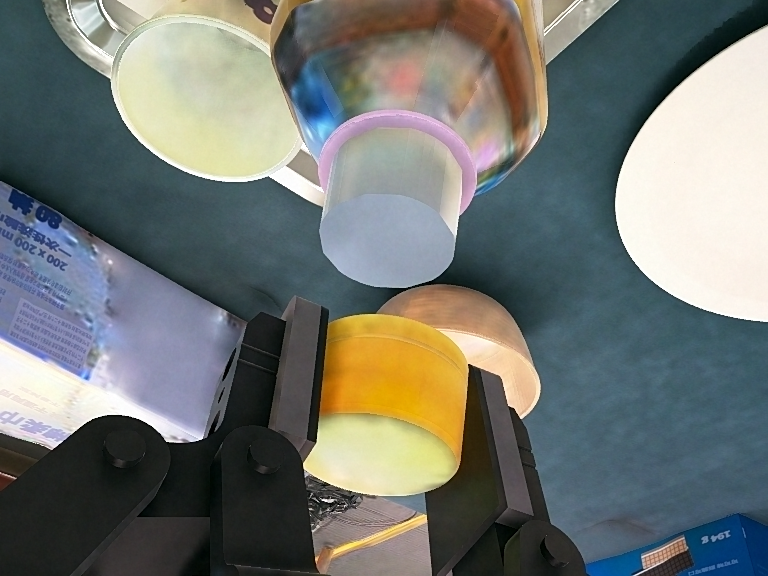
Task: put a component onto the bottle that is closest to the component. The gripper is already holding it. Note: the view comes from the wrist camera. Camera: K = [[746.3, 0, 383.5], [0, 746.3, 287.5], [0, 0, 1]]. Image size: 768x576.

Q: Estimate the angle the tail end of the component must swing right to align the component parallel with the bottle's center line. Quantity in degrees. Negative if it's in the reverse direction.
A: 1

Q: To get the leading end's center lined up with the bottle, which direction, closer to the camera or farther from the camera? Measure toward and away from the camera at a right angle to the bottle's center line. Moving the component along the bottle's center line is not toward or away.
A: Closer

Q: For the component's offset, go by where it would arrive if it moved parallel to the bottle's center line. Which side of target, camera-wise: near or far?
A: Far.

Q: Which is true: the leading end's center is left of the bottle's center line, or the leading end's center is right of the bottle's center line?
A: Right

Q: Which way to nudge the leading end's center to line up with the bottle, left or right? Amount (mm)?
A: 3.2 mm left

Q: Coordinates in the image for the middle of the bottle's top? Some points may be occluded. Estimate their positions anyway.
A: [386, 244]

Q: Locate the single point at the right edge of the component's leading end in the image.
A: [467, 376]

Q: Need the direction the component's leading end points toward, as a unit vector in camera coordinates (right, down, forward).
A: [0.13, -0.76, 0.64]

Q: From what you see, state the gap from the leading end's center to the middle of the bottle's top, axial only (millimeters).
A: 18.0

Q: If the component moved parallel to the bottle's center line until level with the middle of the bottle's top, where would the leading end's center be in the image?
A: [395, 294]
